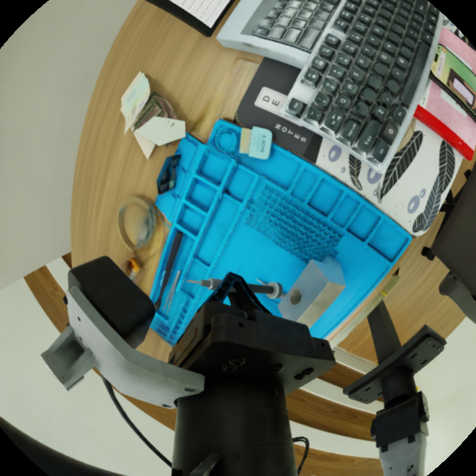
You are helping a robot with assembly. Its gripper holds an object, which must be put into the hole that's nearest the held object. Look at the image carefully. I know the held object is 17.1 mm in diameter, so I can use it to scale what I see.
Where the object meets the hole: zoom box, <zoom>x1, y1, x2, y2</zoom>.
<zoom>230, 250, 330, 350</zoom>
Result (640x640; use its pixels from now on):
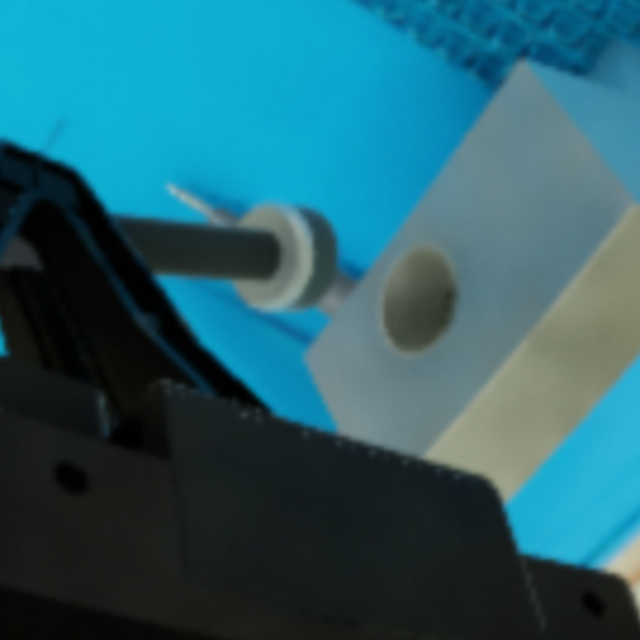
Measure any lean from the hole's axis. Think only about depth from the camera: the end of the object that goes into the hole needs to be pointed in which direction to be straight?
Toward the camera
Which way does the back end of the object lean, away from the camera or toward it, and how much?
Toward the camera, 10 degrees.
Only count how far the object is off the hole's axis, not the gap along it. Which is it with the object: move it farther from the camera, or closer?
Move it farther from the camera, 3.8 mm.
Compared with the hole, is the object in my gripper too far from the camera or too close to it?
It's too close to the camera.
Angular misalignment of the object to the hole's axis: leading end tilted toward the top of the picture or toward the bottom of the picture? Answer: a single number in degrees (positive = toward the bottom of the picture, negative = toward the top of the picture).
-5
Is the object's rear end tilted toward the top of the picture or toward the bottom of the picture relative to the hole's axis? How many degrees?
down, 5°
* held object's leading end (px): (302, 258)
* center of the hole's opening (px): (417, 300)
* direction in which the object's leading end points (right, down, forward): [0.81, 0.22, 0.55]
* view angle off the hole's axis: 49°
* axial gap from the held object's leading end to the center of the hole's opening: 29.3 mm
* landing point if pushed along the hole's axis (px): (434, 285)
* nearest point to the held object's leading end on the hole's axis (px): (284, 275)
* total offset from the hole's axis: 4.9 mm
